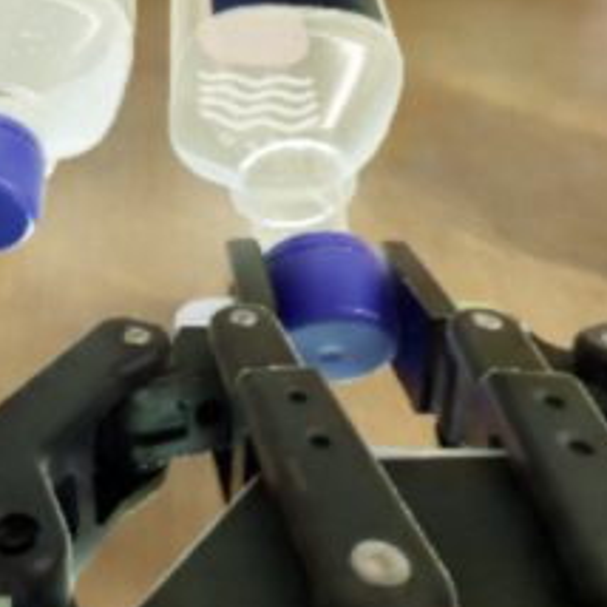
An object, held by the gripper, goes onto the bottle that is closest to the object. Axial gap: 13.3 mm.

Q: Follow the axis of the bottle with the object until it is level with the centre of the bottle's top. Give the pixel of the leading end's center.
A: (309, 223)
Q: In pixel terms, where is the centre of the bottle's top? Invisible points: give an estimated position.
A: (300, 242)
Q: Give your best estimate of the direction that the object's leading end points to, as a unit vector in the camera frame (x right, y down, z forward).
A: [0.02, -0.71, 0.70]
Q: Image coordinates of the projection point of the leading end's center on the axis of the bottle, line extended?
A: (307, 286)
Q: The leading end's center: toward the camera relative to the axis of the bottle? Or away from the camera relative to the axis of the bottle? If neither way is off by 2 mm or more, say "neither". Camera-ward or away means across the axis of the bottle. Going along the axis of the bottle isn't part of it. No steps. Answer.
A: toward
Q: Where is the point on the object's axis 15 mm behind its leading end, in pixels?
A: (326, 325)
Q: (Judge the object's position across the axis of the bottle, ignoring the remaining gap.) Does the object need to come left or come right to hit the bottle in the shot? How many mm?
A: Left, 2.8 mm
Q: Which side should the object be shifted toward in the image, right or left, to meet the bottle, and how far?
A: Left, 2.8 mm
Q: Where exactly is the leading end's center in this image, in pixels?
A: (317, 268)
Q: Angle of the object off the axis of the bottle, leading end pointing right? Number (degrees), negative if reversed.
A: 0
